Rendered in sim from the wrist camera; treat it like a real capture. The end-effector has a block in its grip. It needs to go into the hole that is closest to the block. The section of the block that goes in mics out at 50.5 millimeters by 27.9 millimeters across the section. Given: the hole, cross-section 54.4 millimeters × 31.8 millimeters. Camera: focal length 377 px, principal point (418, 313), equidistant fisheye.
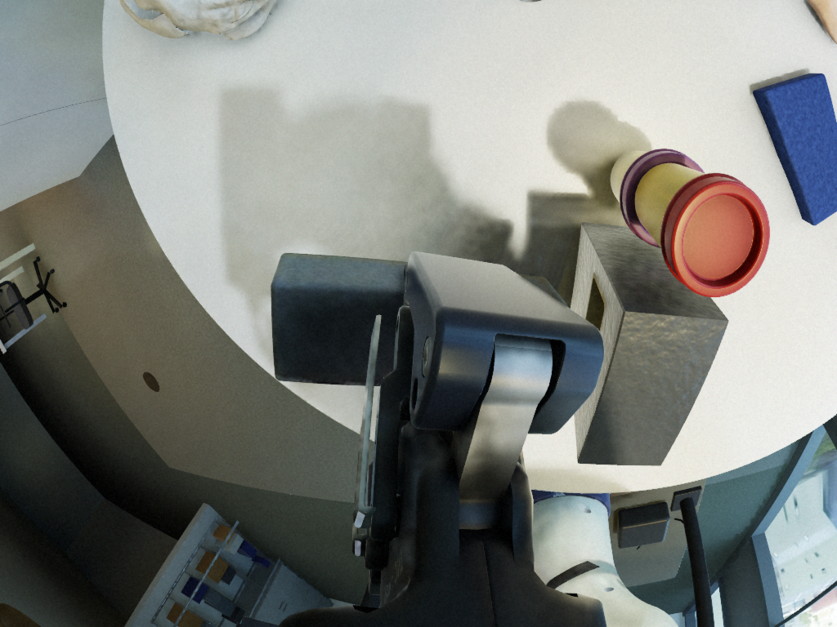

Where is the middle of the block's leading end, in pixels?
(540, 333)
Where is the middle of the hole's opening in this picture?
(589, 338)
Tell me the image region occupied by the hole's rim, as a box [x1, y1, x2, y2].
[576, 275, 605, 399]
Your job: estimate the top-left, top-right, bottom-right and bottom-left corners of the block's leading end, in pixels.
(546, 276), (571, 307), (533, 387), (515, 353)
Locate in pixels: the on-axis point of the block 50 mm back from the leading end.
(446, 328)
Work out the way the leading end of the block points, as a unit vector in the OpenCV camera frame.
[0.97, 0.06, 0.23]
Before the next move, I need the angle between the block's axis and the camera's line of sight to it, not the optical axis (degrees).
58°
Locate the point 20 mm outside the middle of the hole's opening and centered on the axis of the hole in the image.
(551, 335)
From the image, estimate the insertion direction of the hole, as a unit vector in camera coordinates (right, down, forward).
[0.97, 0.08, -0.24]
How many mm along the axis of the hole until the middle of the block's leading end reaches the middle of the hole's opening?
25.4 mm
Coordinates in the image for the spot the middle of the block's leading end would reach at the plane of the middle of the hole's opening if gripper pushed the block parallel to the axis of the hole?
(589, 336)
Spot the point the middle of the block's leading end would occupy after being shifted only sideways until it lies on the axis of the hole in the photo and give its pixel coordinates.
(540, 334)
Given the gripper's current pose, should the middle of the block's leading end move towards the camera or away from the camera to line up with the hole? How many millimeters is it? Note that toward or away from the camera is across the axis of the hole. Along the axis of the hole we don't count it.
Unclear from this view: somewhere between 8.0 mm towards and 3.0 mm away. A closer look or another angle would help.
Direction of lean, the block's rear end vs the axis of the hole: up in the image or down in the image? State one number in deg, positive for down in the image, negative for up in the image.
1
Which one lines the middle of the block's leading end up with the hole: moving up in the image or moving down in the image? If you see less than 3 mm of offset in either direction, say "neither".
neither
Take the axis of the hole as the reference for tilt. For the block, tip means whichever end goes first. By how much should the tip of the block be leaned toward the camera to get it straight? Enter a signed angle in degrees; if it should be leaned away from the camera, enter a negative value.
27°
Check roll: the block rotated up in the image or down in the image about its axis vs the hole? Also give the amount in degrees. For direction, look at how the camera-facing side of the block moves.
down, 3°
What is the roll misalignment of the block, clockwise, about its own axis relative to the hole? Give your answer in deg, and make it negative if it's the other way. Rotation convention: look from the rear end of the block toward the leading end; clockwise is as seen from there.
3
